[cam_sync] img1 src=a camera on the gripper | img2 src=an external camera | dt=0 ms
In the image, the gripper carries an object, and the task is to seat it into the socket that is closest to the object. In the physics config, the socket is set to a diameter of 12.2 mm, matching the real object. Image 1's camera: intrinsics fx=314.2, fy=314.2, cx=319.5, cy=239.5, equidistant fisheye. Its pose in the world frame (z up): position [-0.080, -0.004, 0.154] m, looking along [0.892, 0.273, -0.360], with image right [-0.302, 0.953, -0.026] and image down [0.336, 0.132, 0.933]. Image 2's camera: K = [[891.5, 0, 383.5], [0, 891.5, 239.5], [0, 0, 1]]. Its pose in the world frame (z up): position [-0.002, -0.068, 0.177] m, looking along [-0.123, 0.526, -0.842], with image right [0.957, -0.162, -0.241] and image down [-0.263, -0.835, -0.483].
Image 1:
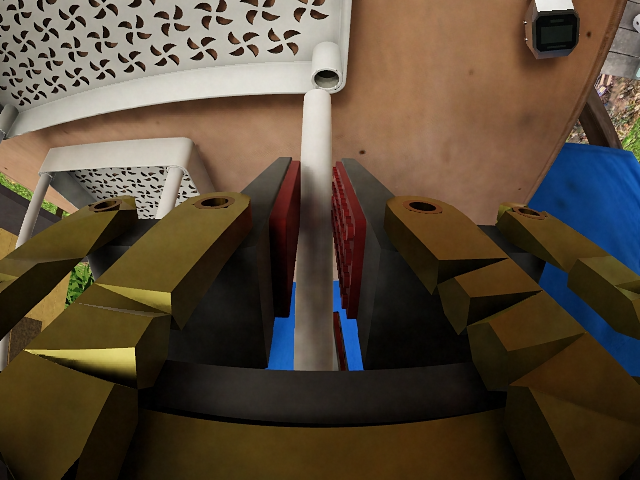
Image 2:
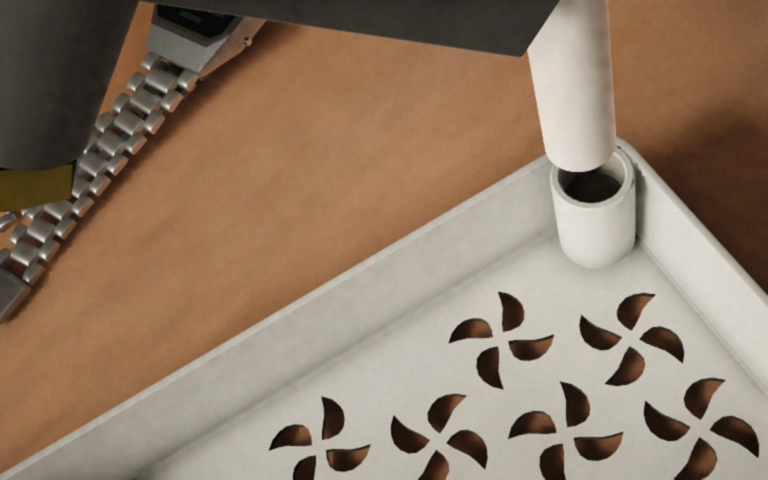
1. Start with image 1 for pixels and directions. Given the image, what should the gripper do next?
Move the object 4.1 mm right and 4.1 mm farther from the camera. Then push it straight in.
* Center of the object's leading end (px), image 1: (317, 98)
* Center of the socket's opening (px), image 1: (326, 79)
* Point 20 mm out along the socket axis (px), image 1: (326, 106)
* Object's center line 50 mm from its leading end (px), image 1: (315, 192)
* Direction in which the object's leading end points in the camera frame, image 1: [0.01, -0.93, 0.36]
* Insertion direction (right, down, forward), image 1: [0.03, -0.93, 0.36]
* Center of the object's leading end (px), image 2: (580, 143)
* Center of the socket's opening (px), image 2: (592, 174)
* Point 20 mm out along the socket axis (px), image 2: (587, 112)
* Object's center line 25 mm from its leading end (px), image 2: (568, 47)
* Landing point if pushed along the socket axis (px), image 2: (585, 199)
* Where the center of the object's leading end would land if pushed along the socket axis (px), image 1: (318, 73)
